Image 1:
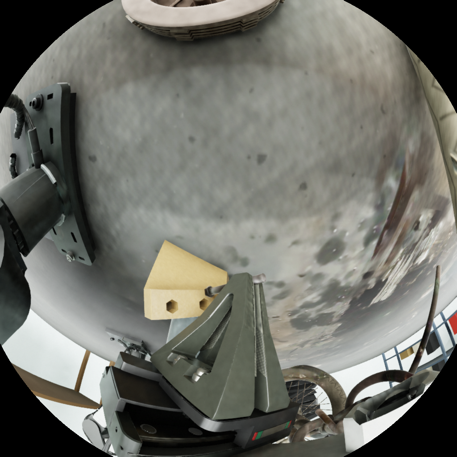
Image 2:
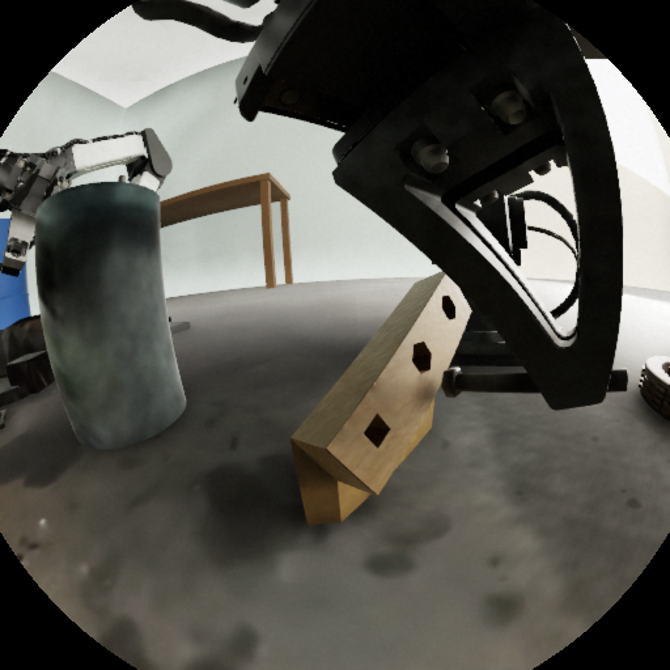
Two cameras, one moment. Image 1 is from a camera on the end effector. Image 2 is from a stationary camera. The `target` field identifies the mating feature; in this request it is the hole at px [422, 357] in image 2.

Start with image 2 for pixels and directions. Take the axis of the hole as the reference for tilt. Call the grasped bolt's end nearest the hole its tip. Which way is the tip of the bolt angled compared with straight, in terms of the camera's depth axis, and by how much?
Toward the camera, 2°
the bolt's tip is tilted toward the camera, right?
yes
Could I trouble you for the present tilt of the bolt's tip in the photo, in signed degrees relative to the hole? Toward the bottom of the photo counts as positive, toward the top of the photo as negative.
-7°
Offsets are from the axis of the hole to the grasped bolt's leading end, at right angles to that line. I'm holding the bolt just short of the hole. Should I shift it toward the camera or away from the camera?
I should shift it toward the camera.
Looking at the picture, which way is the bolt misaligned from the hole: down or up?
Down
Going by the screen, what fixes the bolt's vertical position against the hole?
Bring it higher
